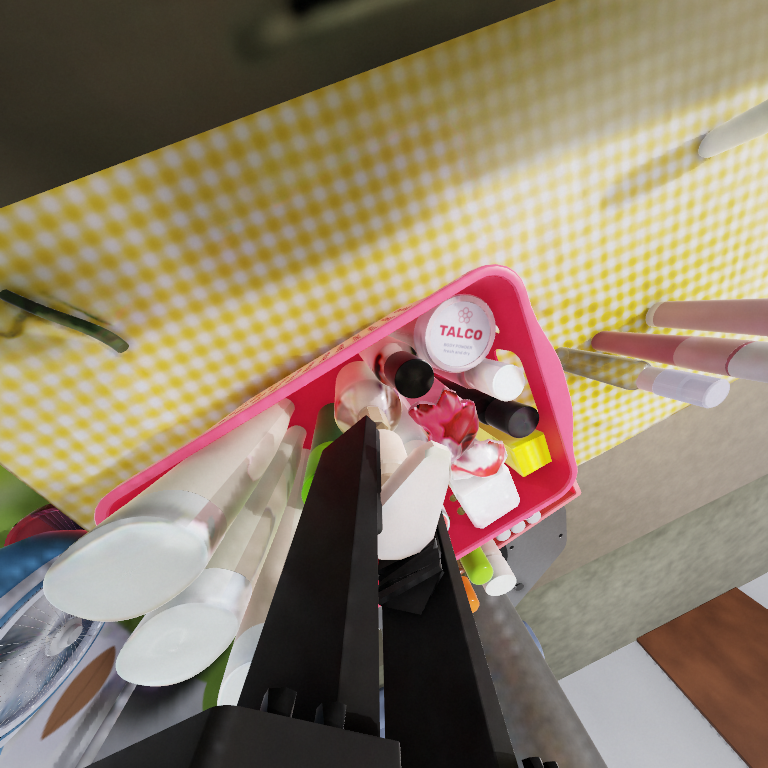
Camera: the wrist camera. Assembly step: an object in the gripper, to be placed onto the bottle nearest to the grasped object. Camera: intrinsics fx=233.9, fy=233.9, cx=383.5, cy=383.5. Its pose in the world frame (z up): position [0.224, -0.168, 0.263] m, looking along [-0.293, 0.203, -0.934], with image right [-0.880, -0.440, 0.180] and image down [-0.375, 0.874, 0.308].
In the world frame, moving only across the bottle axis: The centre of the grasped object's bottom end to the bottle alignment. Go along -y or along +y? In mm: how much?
+y, 7.3 mm
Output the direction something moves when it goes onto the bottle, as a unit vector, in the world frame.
[0.00, 0.00, -1.00]
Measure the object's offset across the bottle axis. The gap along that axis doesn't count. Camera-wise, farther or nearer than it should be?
Nearer
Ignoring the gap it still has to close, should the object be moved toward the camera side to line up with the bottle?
No
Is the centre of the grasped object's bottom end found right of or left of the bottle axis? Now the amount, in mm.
Left, 0.5 mm
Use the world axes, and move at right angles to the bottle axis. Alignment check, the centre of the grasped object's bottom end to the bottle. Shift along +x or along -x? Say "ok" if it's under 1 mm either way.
-x
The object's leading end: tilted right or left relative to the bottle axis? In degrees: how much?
Right, 4°
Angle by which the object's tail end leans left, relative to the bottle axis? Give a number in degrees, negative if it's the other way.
4
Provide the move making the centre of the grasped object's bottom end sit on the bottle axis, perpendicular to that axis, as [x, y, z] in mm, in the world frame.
[-6.9, 7.3, 0.0]
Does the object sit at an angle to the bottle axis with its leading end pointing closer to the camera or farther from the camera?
Closer
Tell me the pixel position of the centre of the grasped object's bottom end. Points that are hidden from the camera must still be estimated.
(380, 448)
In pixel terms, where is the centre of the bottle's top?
(376, 432)
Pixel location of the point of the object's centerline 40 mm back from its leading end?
(392, 520)
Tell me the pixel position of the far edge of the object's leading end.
(385, 466)
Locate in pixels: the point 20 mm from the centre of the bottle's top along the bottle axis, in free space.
(381, 449)
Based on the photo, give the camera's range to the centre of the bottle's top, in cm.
15.7 cm
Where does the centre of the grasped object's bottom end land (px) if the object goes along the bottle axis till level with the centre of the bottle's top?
(371, 419)
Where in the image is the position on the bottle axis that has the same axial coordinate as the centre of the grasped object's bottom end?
(385, 464)
